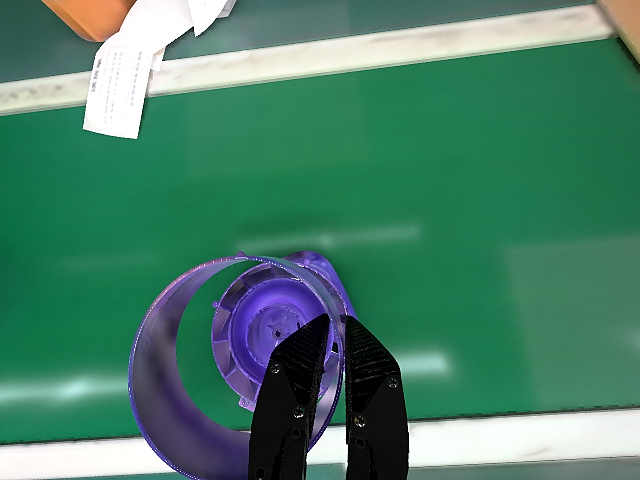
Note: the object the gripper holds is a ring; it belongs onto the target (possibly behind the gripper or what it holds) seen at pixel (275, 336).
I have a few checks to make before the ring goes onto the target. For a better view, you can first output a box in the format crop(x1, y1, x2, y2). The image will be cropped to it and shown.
crop(110, 190, 390, 470)
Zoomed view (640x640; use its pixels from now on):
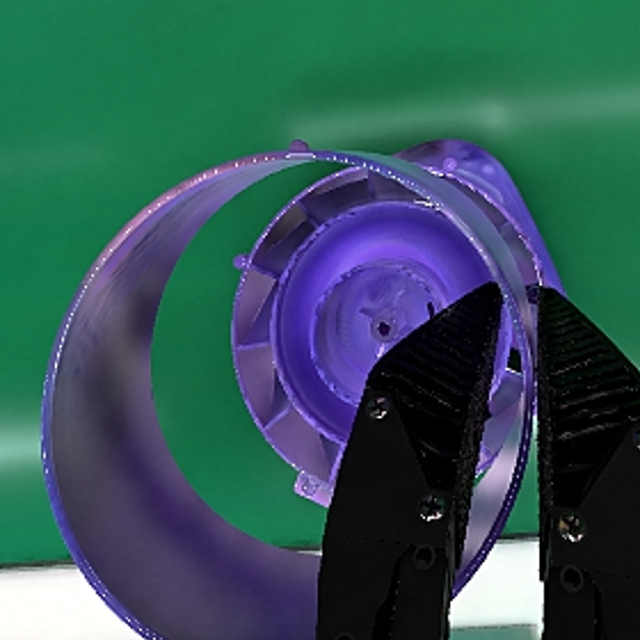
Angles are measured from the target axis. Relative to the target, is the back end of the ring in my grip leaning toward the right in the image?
Yes
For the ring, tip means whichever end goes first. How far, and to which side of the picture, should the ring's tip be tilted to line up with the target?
4° to the right
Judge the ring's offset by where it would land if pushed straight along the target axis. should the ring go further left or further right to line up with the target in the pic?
further right
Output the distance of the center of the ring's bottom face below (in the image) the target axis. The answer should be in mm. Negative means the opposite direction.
-0.6
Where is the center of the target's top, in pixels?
(377, 334)
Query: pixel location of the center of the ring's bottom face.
(339, 344)
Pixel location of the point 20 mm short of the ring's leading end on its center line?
(322, 361)
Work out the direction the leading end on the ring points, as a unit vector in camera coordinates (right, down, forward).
[0.00, 0.17, 0.99]
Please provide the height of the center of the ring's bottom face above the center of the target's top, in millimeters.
17.1 mm
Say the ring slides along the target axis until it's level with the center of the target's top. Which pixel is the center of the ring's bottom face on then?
(354, 332)
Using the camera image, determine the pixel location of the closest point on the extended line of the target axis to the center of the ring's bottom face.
(364, 347)
